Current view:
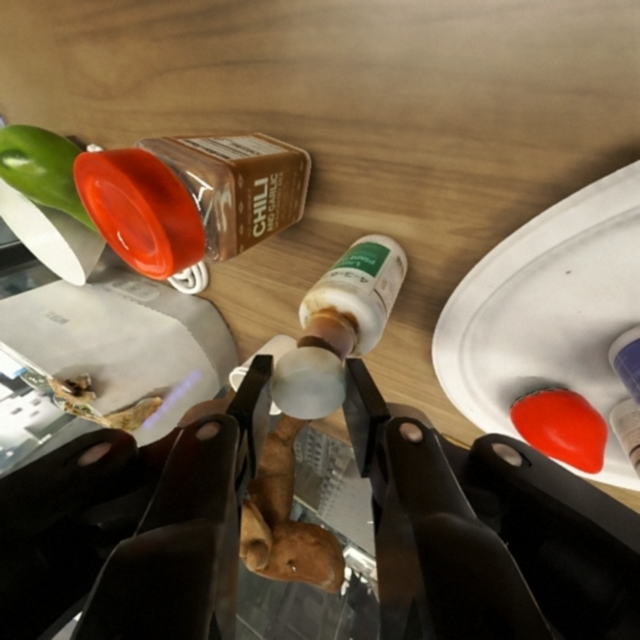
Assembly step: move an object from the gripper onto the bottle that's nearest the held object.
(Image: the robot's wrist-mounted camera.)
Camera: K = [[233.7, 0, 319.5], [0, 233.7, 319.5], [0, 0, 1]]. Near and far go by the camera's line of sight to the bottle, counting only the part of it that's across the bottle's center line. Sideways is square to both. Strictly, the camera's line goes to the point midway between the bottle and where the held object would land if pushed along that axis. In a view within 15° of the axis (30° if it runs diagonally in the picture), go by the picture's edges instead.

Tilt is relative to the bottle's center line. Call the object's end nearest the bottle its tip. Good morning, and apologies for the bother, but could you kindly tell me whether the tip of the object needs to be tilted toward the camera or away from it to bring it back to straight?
Toward
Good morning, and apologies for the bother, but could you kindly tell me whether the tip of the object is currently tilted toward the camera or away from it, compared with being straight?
Away
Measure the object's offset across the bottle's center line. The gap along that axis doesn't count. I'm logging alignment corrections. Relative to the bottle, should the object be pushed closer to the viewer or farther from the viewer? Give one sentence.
It should be pushed farther from the viewer.
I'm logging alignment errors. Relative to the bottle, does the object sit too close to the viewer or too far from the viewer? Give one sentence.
It sits too close to the viewer.
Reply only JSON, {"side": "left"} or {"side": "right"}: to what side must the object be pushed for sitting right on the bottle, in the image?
{"side": "left"}
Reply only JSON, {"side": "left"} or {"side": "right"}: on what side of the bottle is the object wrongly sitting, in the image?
{"side": "right"}
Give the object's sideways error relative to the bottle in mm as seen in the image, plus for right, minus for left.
+1.0 mm
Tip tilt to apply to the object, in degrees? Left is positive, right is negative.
-22.8°
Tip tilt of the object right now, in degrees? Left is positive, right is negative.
+22.8°
